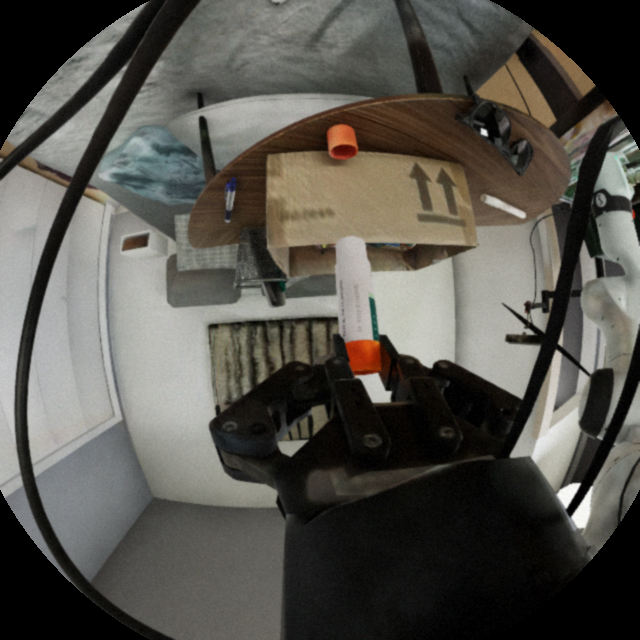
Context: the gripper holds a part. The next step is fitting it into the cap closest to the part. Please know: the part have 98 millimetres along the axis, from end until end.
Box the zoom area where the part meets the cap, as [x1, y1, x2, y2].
[180, 110, 450, 380]
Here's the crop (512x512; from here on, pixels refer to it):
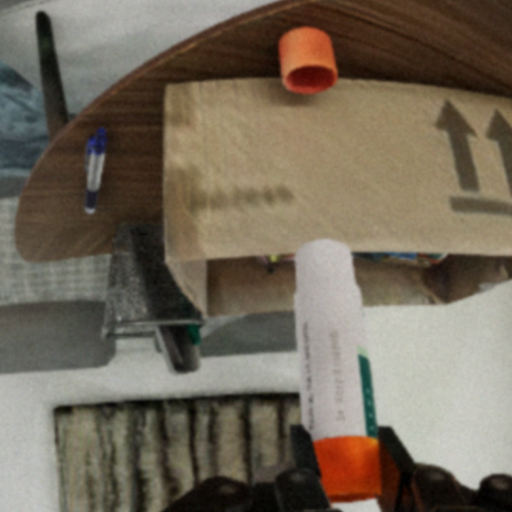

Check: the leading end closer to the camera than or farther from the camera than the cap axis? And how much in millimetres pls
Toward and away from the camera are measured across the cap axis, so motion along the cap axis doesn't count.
Closer, 4.2 mm

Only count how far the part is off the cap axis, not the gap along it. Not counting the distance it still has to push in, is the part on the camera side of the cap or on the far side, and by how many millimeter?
On the camera side, 4.2 mm.

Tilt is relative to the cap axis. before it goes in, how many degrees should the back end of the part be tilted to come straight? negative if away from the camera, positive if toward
-22°

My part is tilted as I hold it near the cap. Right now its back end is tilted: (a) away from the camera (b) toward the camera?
b

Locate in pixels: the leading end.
x=322, y=256

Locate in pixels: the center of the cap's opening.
x=310, y=79

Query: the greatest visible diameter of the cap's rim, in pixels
51 px

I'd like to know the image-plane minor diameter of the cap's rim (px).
27 px

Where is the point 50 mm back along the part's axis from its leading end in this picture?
x=334, y=366

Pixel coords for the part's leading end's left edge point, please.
x=295, y=259

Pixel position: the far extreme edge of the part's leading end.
x=324, y=272

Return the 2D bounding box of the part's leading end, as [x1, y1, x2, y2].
[294, 239, 350, 272]

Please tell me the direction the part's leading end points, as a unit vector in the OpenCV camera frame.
[-0.03, -0.94, 0.34]

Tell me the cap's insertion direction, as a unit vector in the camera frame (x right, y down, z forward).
[-0.08, -1.00, -0.04]

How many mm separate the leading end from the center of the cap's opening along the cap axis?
92.4 mm

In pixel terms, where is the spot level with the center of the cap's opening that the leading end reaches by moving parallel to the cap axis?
x=301, y=75
